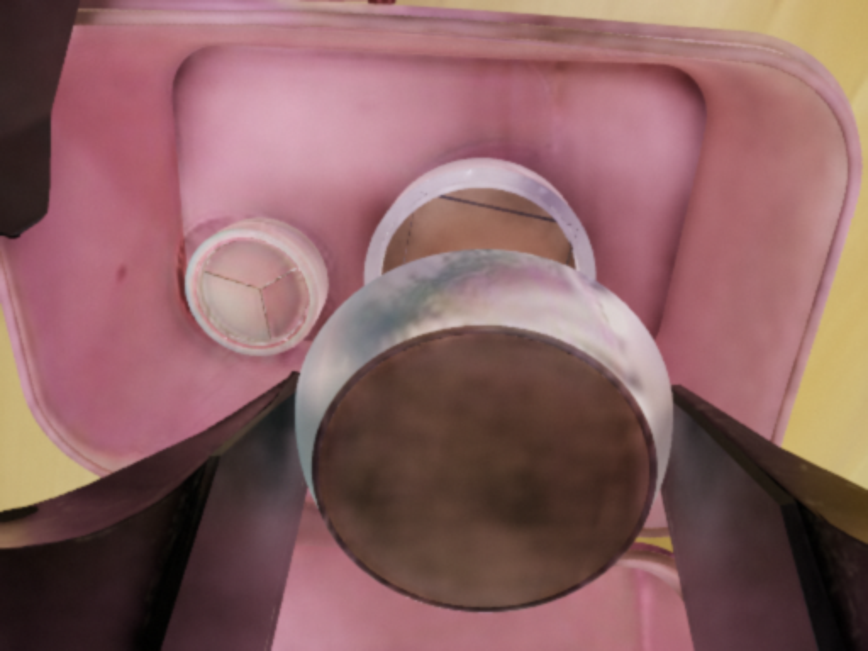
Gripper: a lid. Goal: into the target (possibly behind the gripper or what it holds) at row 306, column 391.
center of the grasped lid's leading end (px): (480, 430)
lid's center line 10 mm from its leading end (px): (481, 459)
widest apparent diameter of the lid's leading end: 378 px
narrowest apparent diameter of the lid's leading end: 324 px
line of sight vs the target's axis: 22.3 deg
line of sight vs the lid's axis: 32.1 deg
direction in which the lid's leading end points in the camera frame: [0.05, -0.39, 0.92]
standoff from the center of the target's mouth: 23.2 mm
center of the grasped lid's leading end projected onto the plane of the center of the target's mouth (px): (481, 377)
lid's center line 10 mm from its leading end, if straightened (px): (480, 458)

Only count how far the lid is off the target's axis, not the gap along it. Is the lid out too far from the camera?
Yes

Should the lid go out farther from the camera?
No

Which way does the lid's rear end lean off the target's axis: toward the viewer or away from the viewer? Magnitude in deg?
0.4 deg away
